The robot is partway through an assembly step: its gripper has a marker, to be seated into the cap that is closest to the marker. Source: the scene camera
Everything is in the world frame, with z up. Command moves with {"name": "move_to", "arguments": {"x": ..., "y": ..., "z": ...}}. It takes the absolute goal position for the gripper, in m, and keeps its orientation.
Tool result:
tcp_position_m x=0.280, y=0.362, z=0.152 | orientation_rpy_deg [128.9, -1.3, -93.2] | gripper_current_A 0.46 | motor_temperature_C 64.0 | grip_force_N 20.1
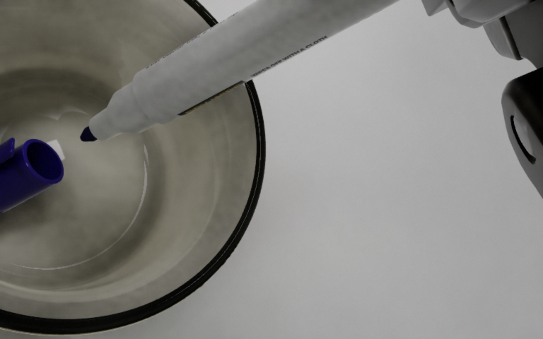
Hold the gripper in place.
{"name": "move_to", "arguments": {"x": 0.280, "y": 0.362, "z": 0.152}}

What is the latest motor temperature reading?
64.0 C
